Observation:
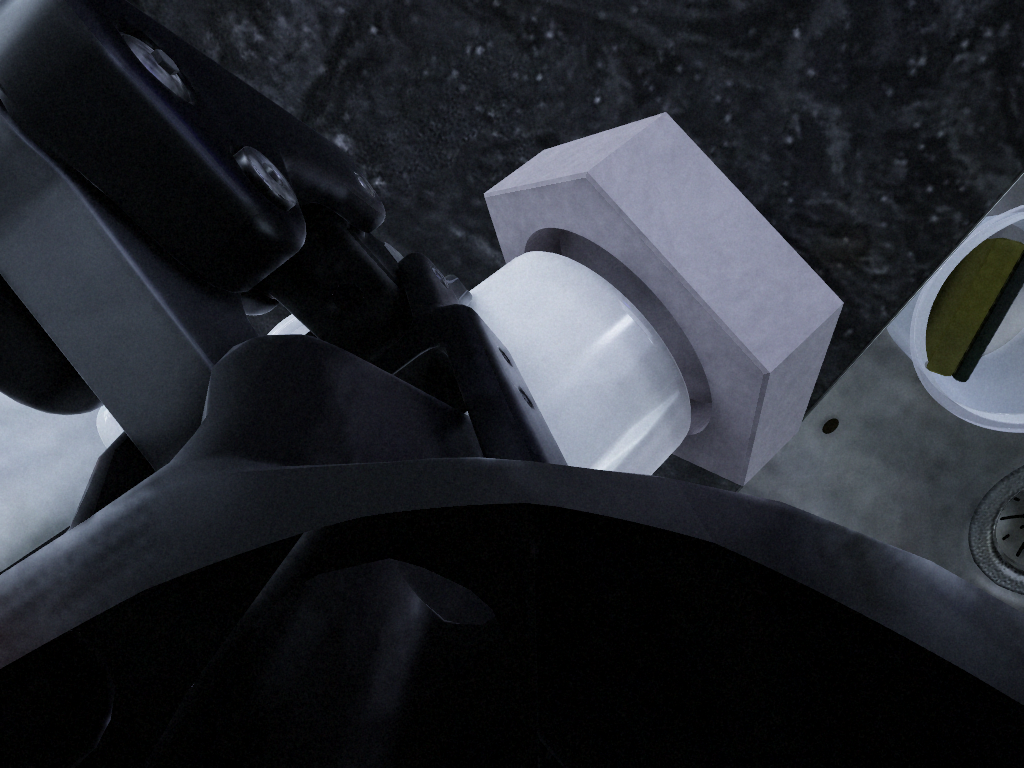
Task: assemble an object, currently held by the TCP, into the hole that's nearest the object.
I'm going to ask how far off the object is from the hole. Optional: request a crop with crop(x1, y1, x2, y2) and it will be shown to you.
crop(430, 150, 800, 520)
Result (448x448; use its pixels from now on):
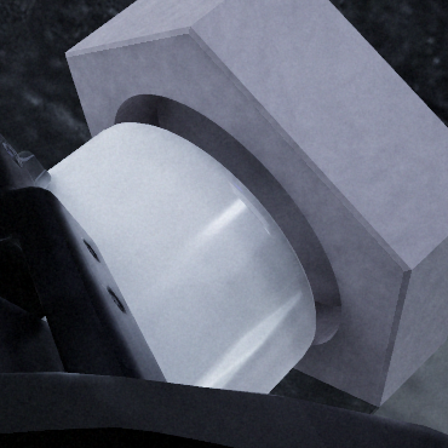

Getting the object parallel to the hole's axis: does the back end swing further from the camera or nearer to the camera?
further
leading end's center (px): x=201, y=242
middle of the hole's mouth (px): x=216, y=227
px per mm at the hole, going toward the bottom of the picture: 4.4
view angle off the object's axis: 65.4°
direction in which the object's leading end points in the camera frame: [0.73, -0.62, 0.28]
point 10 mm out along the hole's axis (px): x=184, y=254
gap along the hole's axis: 4 mm
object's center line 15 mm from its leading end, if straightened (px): x=152, y=283
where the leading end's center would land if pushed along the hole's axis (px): x=215, y=230
